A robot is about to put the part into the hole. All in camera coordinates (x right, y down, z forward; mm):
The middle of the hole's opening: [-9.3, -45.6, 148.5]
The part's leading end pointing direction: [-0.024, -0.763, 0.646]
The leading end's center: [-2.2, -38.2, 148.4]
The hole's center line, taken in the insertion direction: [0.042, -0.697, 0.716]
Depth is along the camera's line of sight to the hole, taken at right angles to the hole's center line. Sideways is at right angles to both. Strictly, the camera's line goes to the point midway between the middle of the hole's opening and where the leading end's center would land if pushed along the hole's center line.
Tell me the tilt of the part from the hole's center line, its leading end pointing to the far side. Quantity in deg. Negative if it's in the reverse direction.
-5

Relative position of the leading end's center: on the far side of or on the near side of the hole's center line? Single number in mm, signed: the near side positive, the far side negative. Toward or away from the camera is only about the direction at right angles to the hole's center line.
-4.0

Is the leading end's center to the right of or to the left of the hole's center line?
Right

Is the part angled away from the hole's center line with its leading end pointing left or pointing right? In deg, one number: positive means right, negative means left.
-5
